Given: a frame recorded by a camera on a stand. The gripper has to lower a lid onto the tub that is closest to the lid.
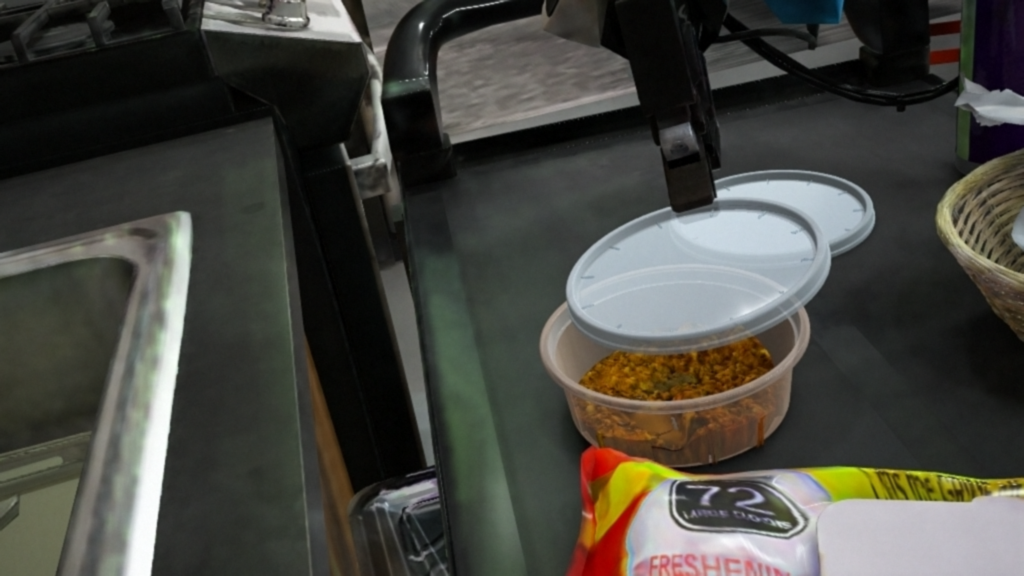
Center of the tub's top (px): (670, 325)
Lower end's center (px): (694, 275)
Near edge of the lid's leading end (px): (704, 350)
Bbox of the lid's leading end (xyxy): [567, 209, 831, 354]
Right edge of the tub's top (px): (807, 313)
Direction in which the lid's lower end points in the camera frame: [0.29, 0.83, 0.47]
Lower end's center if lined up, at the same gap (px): (667, 304)
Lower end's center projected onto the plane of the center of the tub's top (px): (696, 296)

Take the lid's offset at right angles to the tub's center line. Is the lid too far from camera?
Yes

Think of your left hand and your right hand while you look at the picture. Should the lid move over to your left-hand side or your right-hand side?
It should move over to the left-hand side.

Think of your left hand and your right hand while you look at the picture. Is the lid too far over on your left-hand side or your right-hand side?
It's too far over on the right-hand side.

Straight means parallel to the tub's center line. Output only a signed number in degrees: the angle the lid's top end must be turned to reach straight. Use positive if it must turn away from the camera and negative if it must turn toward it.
2.4

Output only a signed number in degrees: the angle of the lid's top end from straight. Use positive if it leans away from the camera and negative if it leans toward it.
-2.4

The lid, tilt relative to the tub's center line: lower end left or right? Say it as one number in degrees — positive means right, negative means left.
7.1

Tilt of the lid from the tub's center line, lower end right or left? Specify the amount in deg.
7.1 deg right
